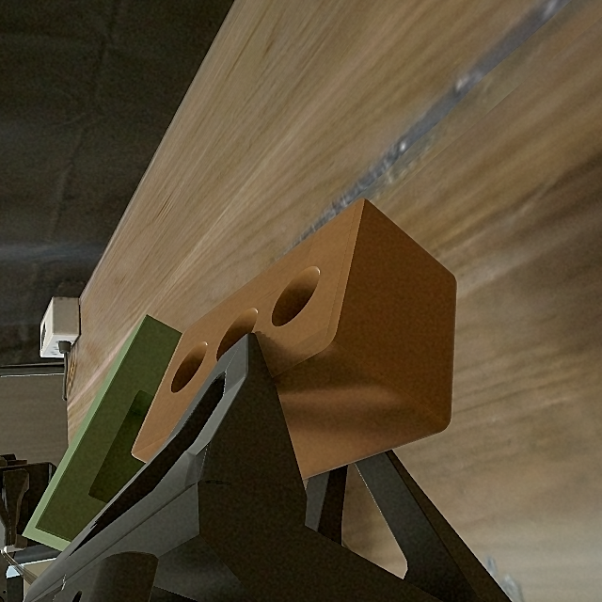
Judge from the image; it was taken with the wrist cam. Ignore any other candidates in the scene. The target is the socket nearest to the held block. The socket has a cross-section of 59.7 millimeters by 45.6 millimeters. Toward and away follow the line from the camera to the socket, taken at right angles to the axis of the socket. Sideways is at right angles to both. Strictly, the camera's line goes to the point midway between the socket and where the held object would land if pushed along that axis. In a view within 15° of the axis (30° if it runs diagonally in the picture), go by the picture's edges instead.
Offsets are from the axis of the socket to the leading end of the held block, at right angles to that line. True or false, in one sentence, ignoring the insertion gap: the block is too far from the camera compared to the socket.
False, it is not too far from the camera.

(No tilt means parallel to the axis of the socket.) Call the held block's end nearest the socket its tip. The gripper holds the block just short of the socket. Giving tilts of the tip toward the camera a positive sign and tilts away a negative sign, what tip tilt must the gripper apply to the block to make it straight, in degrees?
-11°

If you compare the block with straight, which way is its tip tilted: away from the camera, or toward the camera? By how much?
Toward the camera, 11 degrees
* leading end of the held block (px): (202, 415)
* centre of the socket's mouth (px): (153, 457)
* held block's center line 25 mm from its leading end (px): (241, 394)
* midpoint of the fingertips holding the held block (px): (293, 381)
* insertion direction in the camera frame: [-0.49, 0.38, 0.79]
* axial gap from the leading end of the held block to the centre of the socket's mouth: 111.2 mm
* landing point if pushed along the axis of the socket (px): (124, 465)
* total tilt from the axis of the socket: 12°
